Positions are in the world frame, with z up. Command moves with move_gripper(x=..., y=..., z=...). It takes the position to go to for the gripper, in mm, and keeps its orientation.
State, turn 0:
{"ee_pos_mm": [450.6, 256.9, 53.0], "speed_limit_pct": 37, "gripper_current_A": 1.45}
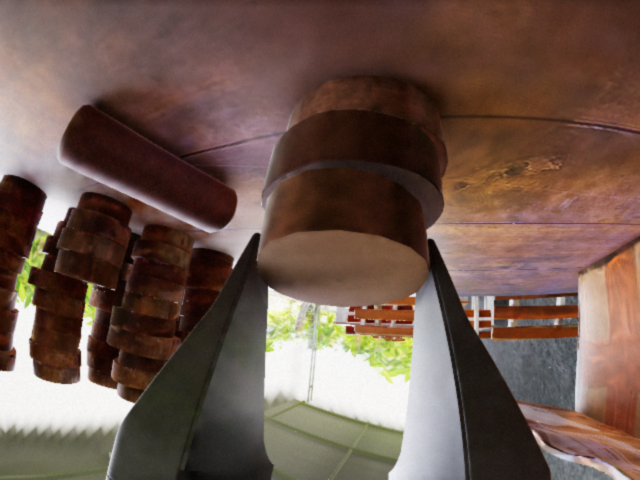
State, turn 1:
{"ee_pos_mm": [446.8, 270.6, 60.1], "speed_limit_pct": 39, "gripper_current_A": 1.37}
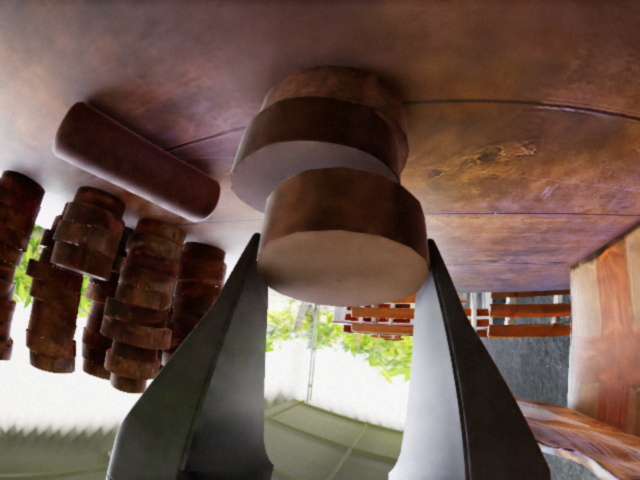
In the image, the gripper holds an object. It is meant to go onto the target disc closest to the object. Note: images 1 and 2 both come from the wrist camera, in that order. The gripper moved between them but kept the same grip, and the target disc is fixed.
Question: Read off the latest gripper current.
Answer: 1.37 A
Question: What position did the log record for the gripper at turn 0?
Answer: [450.6, 256.9, 53.0]
